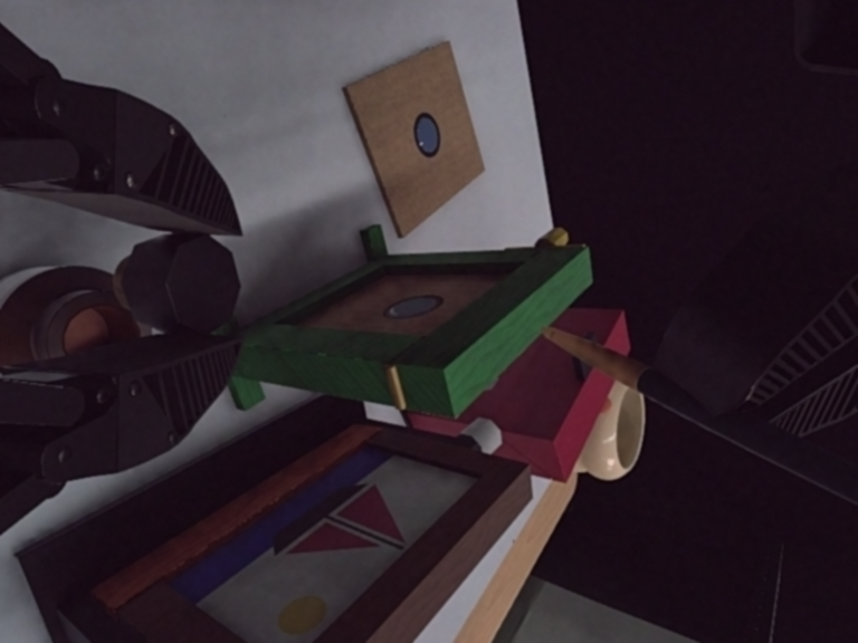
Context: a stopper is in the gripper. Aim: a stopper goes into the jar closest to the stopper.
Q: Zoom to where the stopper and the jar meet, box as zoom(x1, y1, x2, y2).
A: zoom(0, 100, 330, 430)
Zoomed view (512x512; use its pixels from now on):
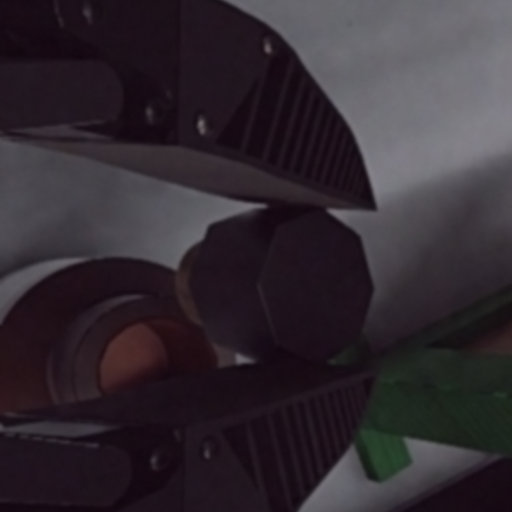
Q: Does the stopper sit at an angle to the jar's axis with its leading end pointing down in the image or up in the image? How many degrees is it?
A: 1° down
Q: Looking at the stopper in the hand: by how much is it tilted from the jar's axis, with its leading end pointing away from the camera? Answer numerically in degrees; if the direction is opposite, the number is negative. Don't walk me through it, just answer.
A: -17
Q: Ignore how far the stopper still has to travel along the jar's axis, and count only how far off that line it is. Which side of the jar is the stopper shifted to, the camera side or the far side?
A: The far side, 2.3 mm.
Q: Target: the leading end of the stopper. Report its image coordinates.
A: (214,283)
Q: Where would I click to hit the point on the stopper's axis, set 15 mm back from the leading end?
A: (268,285)
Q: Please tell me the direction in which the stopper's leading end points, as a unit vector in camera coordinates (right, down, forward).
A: [-0.94, -0.05, 0.35]
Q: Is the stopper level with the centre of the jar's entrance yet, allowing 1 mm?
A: No
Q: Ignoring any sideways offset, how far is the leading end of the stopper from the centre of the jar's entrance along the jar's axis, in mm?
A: 17.1 mm
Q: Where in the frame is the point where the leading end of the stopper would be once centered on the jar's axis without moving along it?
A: (194,377)
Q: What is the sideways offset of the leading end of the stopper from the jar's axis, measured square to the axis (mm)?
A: 20.3
